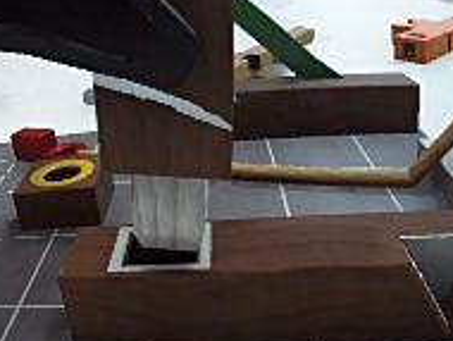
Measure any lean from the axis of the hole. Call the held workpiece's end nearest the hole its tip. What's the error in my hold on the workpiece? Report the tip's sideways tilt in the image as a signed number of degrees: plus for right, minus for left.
-6°
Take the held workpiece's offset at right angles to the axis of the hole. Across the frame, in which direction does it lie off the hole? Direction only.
right
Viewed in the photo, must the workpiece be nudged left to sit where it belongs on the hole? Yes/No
Yes
